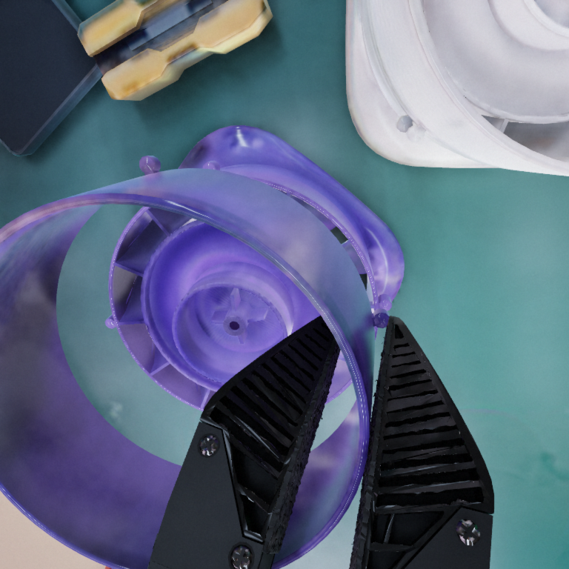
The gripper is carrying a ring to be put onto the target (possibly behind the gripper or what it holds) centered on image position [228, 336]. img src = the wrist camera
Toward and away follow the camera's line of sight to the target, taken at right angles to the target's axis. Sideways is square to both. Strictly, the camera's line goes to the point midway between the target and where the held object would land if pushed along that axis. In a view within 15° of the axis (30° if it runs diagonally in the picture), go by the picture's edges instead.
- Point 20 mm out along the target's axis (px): (215, 364)
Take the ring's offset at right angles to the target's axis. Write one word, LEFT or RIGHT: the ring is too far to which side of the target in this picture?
LEFT
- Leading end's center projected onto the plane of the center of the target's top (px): (215, 322)
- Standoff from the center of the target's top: 14.7 mm
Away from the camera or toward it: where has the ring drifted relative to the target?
Toward it
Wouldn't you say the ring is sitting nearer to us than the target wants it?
Yes
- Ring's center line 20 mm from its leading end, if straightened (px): (186, 373)
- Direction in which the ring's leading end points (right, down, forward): [0.14, -0.29, 0.95]
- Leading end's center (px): (205, 341)
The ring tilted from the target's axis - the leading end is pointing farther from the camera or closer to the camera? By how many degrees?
6° farther
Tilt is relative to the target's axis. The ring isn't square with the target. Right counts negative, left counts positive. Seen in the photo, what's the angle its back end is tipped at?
4°
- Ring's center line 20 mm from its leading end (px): (185, 366)
